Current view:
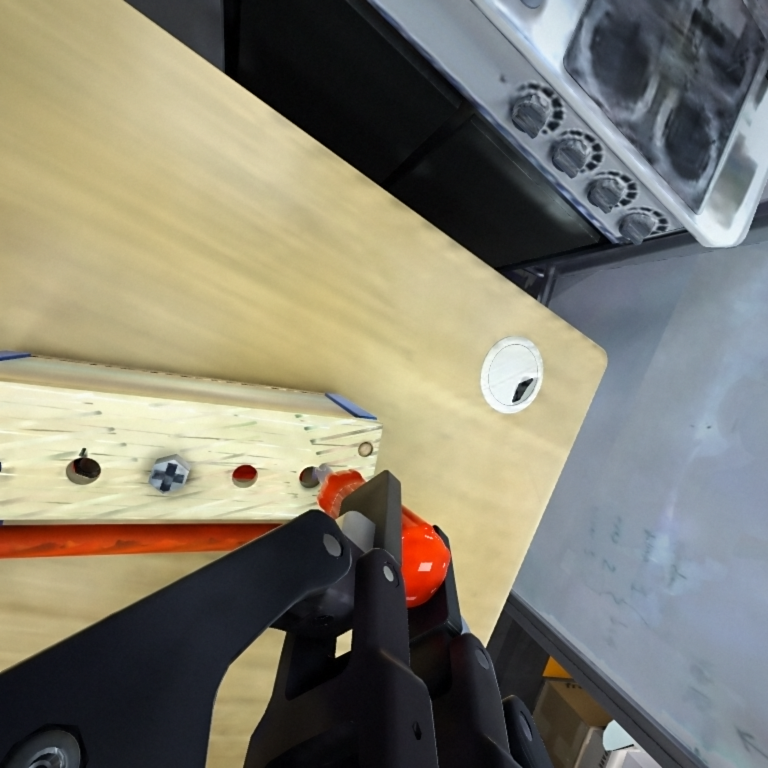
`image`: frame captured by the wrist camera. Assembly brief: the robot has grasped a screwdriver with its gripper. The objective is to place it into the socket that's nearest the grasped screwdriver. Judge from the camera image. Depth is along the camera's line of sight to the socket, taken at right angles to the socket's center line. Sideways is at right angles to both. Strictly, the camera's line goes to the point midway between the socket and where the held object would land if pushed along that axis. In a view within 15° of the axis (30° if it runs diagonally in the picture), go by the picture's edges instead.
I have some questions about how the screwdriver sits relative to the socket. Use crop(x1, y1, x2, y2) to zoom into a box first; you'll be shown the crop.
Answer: crop(260, 410, 360, 510)
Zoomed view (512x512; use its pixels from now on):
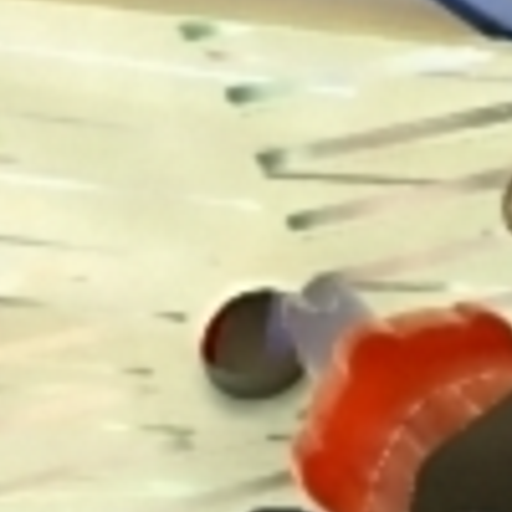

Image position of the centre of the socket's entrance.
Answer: (259, 345)

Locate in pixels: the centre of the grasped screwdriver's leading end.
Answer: (303, 302)

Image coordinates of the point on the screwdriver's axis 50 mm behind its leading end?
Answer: (411, 416)

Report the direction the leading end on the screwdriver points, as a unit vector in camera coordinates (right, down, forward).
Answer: [-0.37, -0.01, 0.93]

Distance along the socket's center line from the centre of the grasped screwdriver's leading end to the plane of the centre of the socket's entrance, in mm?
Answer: 14.4 mm

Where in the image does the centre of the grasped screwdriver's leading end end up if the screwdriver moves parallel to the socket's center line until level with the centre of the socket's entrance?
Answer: (279, 263)

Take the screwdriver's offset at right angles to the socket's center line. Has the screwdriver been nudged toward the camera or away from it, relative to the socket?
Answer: Toward it

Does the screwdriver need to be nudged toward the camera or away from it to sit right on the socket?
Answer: Away from it

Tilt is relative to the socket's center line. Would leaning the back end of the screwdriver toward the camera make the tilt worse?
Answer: Yes

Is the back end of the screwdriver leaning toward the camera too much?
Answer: Yes
